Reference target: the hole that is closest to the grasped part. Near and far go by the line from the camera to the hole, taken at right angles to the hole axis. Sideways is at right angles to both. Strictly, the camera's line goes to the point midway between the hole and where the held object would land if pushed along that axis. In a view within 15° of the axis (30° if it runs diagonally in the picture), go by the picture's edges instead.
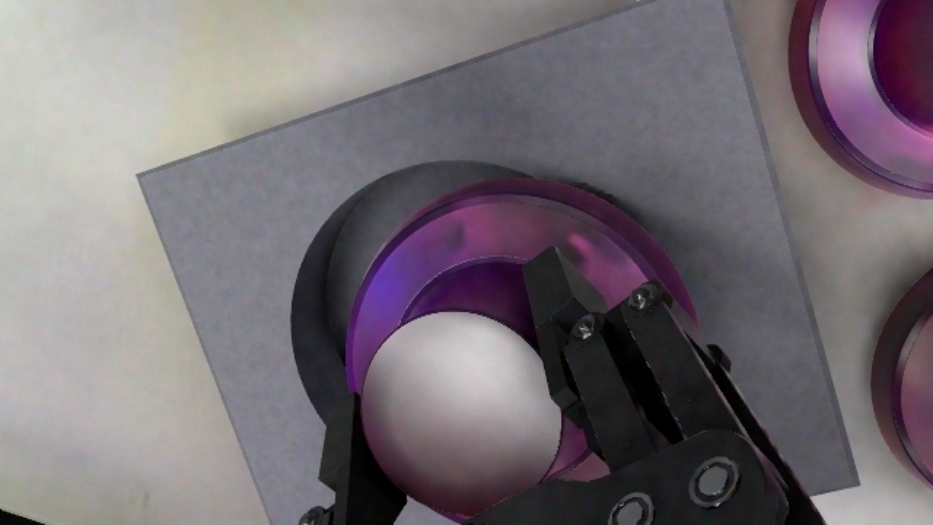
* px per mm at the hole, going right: 4.4
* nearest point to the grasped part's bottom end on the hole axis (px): (454, 344)
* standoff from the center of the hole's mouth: 6.5 mm
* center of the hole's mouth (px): (459, 336)
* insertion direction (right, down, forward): [0.15, -0.21, 0.97]
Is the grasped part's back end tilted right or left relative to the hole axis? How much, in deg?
left, 9°
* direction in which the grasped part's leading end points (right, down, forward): [0.27, -0.10, 0.96]
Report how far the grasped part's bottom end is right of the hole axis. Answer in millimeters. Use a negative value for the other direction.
+13.9
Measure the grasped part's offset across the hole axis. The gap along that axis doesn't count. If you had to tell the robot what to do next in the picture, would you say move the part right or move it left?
I'd say move it left.
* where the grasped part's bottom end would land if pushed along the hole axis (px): (520, 350)
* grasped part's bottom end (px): (517, 359)
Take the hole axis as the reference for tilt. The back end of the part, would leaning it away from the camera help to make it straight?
Yes
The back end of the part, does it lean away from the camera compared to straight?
No
